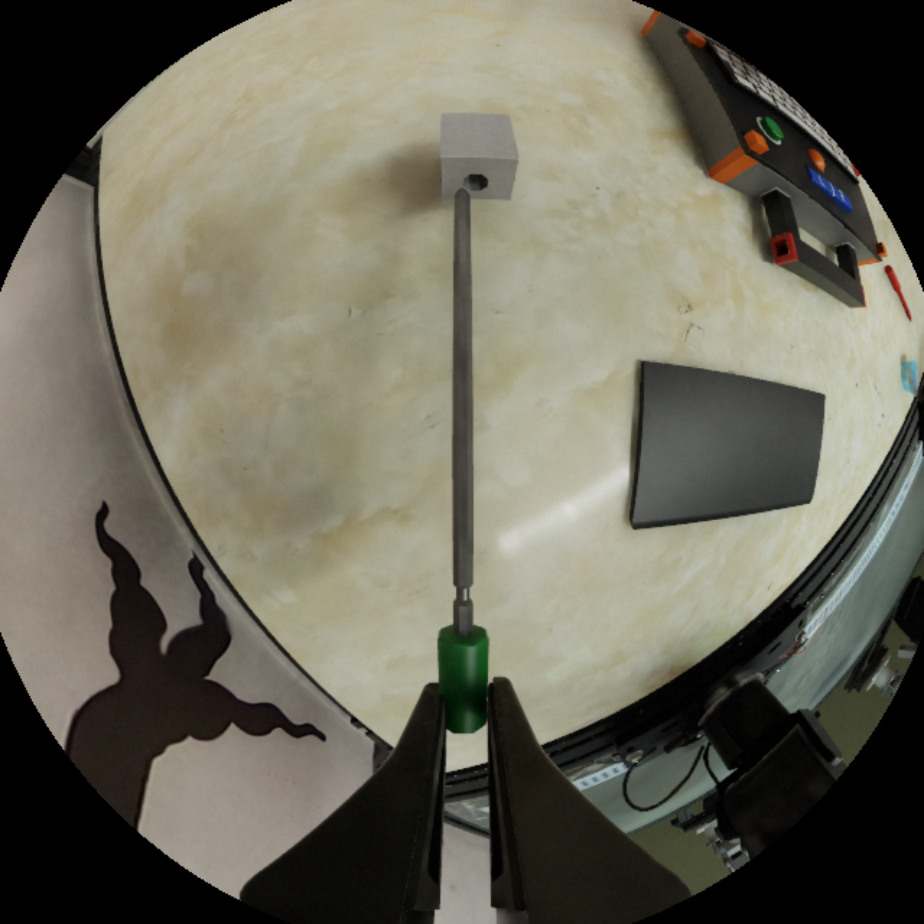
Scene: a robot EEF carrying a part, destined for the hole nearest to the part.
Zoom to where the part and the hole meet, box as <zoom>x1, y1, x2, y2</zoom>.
<zoom>380, 120, 530, 270</zoom>
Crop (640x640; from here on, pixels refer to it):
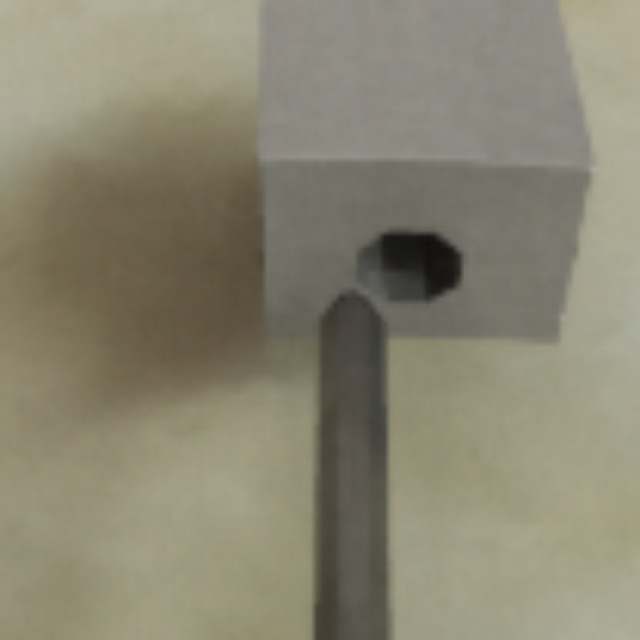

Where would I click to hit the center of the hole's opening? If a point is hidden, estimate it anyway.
[408, 267]

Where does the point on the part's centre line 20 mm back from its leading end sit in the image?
[351, 471]

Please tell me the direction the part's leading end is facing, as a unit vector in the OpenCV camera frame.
[0.00, -1.00, 0.05]

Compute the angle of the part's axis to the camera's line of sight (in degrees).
41°

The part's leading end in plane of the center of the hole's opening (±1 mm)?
no

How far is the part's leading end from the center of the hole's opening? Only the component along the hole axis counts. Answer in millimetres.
5.7 mm

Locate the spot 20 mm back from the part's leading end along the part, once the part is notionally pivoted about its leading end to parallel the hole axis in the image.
[358, 474]

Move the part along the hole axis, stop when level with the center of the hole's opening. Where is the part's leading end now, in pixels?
[349, 255]

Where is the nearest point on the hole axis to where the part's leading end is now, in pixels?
[412, 310]
